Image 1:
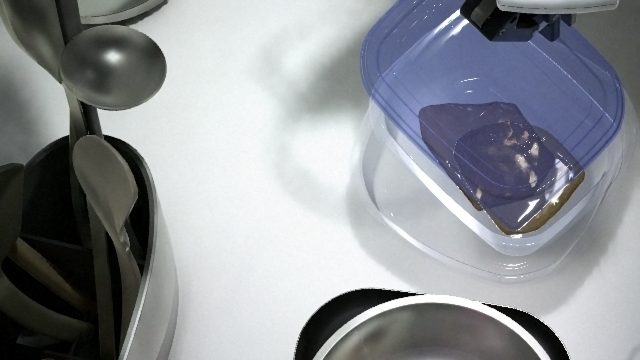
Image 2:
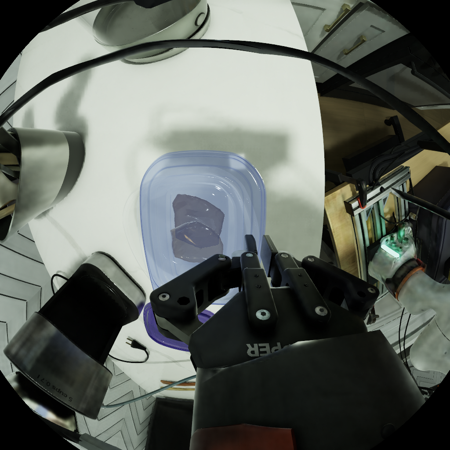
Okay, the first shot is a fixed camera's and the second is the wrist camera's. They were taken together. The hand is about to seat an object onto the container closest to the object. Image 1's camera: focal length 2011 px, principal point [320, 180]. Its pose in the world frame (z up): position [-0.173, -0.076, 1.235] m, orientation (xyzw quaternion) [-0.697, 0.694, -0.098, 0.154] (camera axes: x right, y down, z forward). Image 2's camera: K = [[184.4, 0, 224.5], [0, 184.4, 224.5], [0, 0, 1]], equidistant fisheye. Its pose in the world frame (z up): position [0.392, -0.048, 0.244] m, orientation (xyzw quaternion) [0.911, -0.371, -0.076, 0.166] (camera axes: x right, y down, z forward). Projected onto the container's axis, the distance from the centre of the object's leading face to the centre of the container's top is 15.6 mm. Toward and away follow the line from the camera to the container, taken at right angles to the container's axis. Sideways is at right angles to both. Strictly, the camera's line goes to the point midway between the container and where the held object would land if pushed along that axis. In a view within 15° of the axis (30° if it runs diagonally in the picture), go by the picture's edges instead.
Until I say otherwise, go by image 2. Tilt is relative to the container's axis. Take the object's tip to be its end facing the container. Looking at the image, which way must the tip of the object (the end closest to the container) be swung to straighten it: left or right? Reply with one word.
left
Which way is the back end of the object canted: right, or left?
It's canted left.
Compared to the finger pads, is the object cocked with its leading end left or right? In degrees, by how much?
Can't tell exactly from this view: somewhere between 18° left and 12° right. A closer look or another angle would help.
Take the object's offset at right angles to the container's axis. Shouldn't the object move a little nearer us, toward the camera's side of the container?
No
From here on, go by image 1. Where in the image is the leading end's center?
[490, 82]
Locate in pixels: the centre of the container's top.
[495, 127]
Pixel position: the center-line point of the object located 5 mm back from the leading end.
[489, 79]
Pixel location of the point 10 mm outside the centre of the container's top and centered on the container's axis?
[495, 121]
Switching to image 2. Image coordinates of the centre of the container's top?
[188, 248]
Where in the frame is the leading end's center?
[198, 239]
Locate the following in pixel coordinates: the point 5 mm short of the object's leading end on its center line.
[197, 241]
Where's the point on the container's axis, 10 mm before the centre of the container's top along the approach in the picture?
[186, 253]
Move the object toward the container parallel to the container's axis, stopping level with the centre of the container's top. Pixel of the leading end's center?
[201, 232]
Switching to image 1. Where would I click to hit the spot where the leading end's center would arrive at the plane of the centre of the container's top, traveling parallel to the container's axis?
[490, 92]
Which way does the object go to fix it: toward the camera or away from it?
Toward the camera, 24 mm.
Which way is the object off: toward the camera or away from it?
Away from the camera, 24 mm.
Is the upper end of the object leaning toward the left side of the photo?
Yes
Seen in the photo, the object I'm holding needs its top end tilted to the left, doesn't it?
No
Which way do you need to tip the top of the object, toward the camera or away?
away
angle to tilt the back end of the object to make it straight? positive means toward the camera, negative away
-2°
